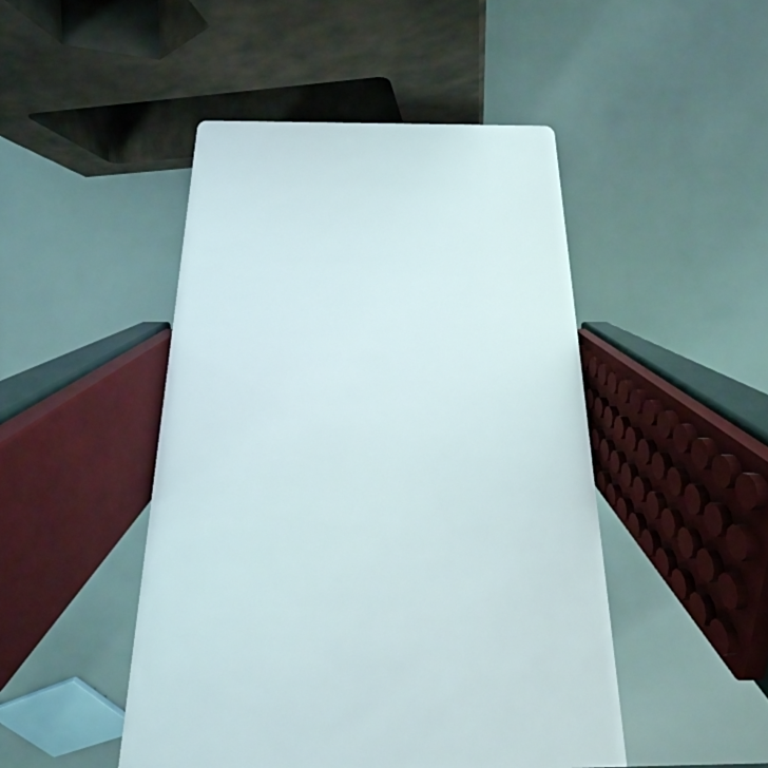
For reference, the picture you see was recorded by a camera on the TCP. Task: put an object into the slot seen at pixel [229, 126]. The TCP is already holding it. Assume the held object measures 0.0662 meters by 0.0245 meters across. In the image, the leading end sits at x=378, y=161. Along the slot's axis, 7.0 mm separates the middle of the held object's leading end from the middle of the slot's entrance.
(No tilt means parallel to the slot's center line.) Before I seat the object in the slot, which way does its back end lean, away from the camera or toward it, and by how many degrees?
Toward the camera, by 17.3 degrees.
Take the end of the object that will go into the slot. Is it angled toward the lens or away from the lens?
Away from the lens
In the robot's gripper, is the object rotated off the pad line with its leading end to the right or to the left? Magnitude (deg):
0.0°
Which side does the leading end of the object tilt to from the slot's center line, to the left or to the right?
right
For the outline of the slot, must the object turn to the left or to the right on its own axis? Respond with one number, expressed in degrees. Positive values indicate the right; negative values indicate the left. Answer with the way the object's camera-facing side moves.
-9.8
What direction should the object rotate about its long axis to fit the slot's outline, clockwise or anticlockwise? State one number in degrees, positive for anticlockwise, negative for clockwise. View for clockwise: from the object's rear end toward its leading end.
9.8
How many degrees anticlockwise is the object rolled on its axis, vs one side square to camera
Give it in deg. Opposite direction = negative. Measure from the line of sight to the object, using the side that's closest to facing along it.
0.5
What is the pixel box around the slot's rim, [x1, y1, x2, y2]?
[22, 75, 407, 164]
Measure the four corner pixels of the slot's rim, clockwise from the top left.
x=22, y=114, x=388, y=75, x=407, y=137, x=112, y=164
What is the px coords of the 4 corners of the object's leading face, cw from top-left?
x=195, y=116, x=555, y=121, x=524, y=198, x=229, y=195
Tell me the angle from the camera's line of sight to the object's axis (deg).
52.3°
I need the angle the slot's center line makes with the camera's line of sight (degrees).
67.3°
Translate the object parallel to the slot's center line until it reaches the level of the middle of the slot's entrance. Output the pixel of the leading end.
x=377, y=127
